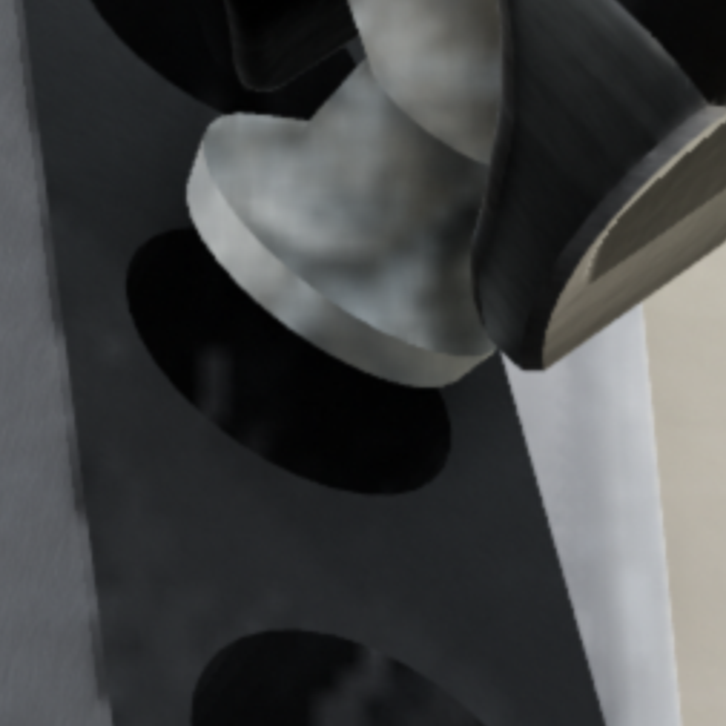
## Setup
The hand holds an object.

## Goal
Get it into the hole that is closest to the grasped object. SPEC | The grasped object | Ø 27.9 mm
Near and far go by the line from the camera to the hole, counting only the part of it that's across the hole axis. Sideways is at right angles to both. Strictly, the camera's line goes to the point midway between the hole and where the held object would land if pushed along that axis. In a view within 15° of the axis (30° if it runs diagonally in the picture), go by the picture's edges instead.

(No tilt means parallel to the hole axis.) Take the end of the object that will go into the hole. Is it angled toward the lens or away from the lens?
Toward the lens

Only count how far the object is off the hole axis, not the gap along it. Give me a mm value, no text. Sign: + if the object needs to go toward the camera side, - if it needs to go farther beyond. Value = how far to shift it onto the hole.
7.7
